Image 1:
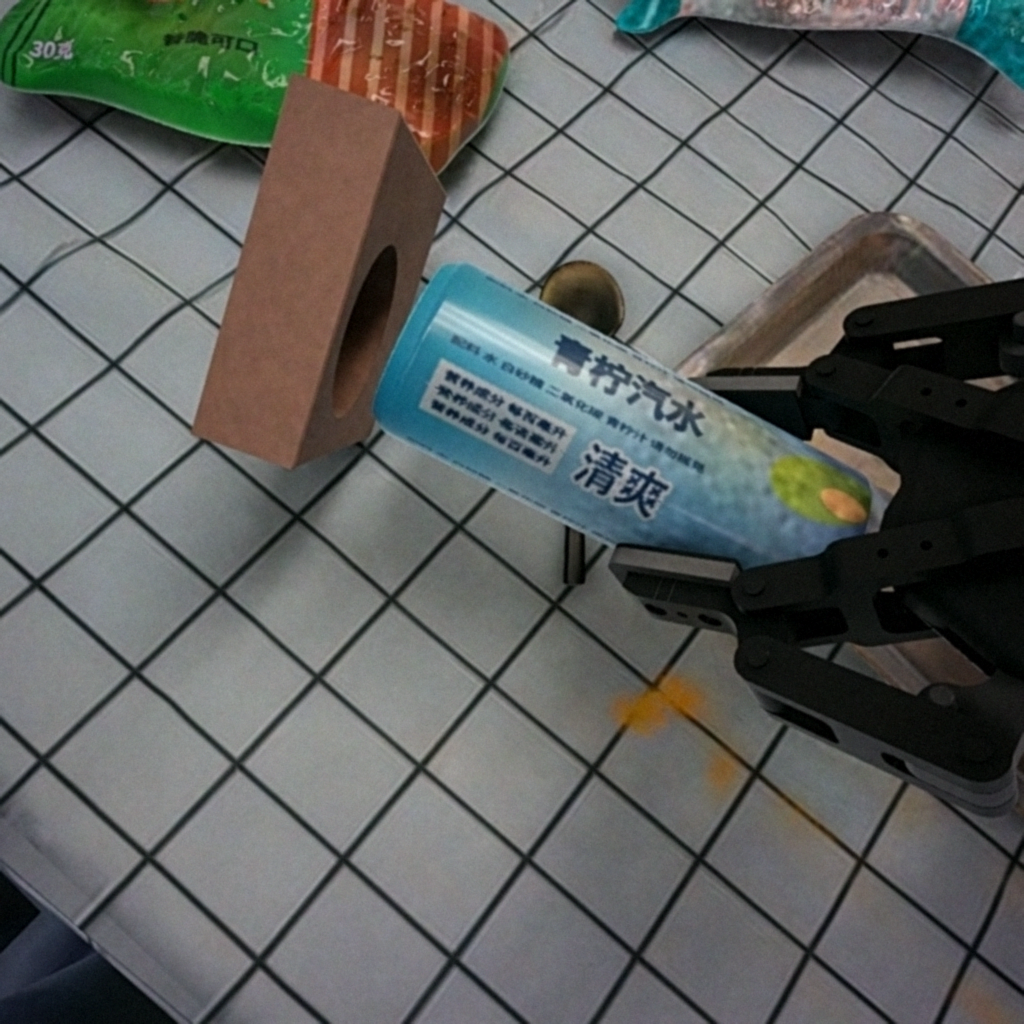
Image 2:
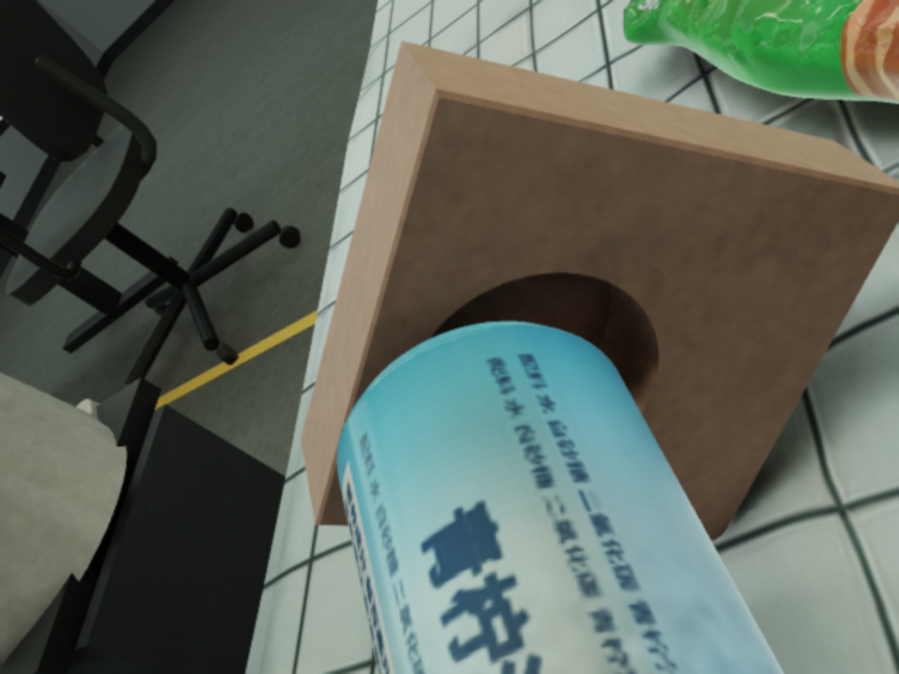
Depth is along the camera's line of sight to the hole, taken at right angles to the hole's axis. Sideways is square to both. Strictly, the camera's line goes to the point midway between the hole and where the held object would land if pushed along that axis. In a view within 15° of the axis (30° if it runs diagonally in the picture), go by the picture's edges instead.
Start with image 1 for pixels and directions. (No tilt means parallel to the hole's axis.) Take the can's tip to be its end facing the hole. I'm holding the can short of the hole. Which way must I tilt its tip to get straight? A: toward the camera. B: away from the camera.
B
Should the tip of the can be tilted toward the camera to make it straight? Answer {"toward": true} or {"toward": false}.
{"toward": false}
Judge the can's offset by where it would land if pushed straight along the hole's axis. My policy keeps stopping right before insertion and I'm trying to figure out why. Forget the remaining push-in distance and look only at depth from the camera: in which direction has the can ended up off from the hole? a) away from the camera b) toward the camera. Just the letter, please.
b
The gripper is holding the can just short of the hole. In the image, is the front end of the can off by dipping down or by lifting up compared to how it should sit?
up
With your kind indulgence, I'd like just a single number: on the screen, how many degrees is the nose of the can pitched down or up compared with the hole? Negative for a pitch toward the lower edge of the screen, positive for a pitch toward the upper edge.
+8°
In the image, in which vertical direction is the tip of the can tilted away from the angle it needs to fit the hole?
Up
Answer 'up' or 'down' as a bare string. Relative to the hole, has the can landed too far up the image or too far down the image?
up
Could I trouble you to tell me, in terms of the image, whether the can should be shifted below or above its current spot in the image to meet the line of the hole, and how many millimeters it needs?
Below, 2.4 mm
